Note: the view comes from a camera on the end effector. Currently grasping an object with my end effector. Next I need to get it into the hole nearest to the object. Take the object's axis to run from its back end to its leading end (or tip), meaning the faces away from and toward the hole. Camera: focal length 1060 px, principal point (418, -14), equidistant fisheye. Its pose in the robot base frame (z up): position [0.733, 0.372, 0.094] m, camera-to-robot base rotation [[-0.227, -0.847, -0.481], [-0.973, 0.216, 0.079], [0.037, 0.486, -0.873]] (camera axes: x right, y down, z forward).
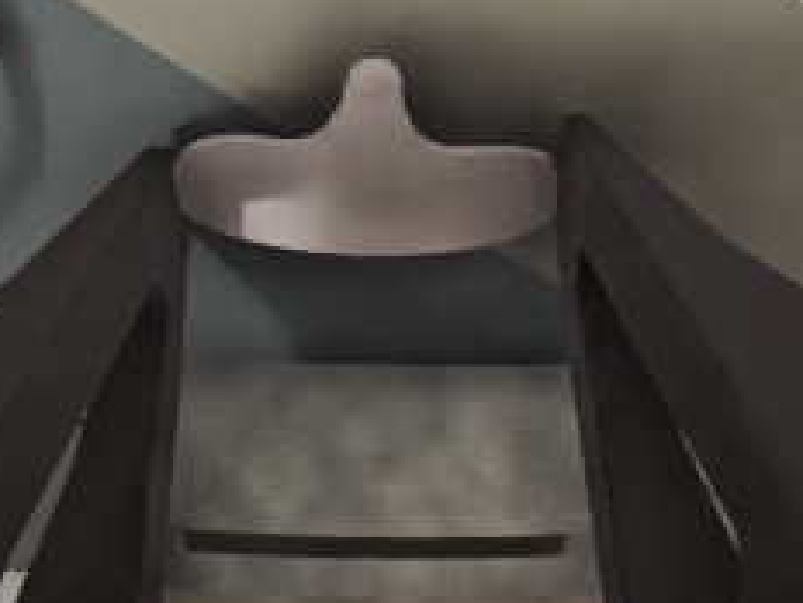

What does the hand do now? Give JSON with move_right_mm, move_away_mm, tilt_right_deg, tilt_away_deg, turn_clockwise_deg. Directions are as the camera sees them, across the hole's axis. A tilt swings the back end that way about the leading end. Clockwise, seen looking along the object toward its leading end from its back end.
{"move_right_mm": 3.9, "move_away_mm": -25.1, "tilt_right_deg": -1, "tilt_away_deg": 3, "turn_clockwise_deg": 1}

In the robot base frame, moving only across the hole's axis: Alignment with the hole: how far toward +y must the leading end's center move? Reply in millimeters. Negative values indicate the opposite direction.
-2.5

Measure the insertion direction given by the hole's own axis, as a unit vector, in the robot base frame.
[-0.96, 0.29, 0.00]

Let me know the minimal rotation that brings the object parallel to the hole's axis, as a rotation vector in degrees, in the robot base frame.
[1, 3, 1]

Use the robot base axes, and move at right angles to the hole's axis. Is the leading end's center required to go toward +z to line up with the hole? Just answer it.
Yes

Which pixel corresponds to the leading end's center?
(360, 252)

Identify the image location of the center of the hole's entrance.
(376, 548)

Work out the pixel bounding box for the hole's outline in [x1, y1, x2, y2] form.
[177, 528, 572, 555]

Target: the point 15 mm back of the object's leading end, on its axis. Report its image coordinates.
(367, 155)

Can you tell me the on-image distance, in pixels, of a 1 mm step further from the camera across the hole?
7.2

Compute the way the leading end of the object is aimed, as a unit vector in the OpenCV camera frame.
[-0.09, 0.84, 0.53]

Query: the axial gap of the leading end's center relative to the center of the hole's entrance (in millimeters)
24.1

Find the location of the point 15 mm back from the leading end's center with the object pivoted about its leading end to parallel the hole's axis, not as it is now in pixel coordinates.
(365, 150)

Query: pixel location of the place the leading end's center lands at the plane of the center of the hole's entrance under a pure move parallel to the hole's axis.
(354, 383)
